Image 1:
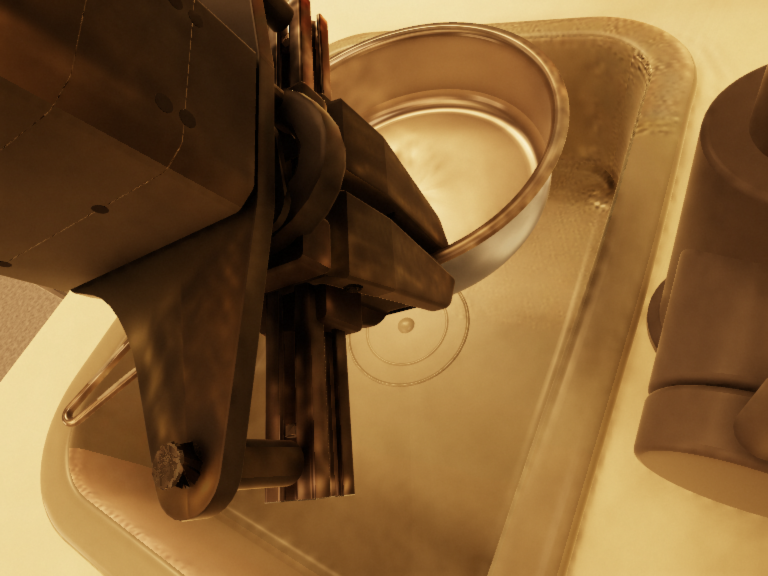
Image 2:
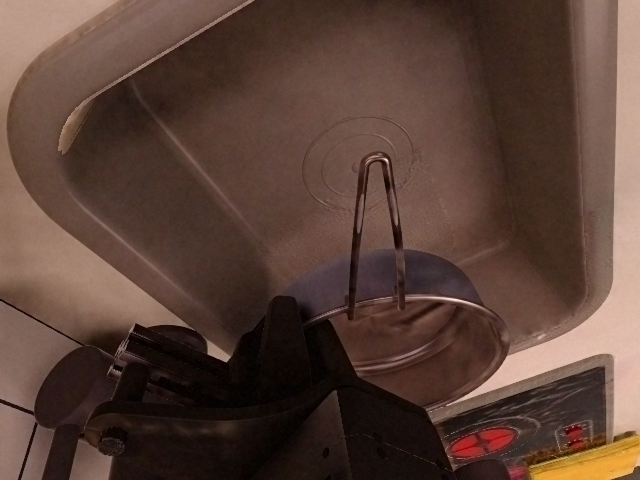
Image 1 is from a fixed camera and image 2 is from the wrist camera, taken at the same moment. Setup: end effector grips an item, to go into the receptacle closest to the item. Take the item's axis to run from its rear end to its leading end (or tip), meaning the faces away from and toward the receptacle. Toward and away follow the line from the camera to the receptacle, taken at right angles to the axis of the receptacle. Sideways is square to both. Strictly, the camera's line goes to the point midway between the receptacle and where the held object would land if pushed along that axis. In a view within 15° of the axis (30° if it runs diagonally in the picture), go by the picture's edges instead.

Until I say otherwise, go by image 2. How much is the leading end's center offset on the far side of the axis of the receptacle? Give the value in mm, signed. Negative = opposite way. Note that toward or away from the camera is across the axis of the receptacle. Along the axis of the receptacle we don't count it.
22
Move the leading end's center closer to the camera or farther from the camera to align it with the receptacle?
Closer
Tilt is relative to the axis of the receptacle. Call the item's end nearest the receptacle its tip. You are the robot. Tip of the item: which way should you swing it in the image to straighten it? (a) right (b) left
b
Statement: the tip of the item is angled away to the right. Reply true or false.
true
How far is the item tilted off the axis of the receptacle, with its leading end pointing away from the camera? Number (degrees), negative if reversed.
0
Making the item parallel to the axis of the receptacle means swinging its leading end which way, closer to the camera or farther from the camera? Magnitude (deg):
0°
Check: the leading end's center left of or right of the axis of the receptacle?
Left
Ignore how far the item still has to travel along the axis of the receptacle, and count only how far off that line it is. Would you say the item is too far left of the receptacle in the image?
Yes
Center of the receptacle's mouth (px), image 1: [353, 245]
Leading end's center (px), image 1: [412, 196]
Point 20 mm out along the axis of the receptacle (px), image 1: [328, 209]
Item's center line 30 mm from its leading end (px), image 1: [384, 128]
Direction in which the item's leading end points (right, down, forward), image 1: [0.31, 0.49, 0.81]
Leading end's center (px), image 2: [369, 313]
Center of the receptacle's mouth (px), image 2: [388, 260]
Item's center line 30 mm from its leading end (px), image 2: [384, 377]
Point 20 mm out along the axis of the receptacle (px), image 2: [402, 299]
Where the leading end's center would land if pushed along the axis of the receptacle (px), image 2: [365, 300]
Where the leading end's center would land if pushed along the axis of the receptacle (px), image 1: [418, 209]
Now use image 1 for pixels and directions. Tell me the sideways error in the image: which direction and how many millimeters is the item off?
Right, 26 mm
